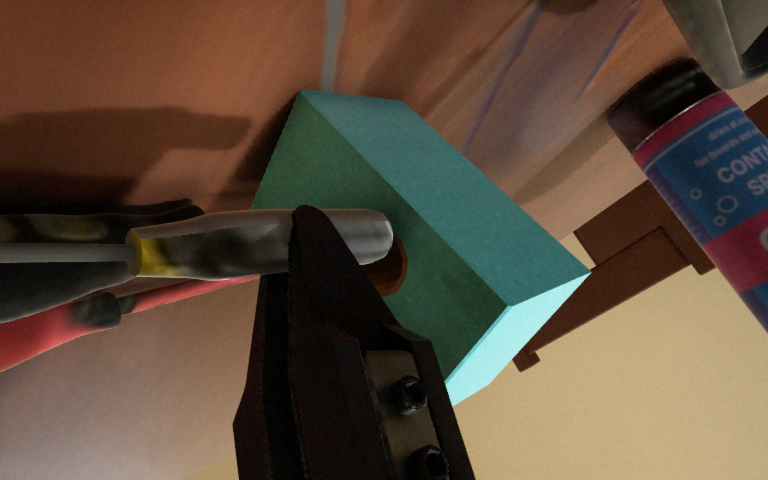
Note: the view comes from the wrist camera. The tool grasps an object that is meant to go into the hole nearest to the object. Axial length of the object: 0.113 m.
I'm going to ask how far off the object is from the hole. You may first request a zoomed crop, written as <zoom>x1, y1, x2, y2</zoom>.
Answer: <zoom>170, 30, 480, 340</zoom>
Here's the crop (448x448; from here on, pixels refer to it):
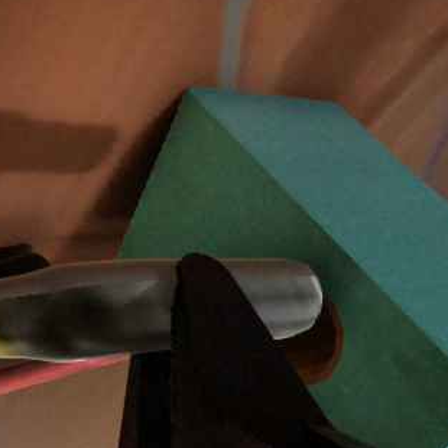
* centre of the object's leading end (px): [303, 297]
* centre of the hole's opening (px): [302, 333]
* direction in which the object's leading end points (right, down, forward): [0.71, -0.04, 0.71]
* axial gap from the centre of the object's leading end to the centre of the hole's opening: 5 mm
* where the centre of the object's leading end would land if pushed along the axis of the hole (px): [323, 293]
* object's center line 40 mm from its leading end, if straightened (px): [88, 333]
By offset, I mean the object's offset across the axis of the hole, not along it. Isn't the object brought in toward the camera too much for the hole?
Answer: Yes
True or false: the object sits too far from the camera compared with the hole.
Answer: False
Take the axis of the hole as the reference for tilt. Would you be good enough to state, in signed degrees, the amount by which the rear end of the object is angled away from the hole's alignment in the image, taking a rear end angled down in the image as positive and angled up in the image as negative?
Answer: -5°
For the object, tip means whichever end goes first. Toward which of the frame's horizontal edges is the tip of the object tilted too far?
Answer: Toward the bottom edge
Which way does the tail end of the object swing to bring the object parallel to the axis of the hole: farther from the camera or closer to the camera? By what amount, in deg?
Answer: closer, 3°
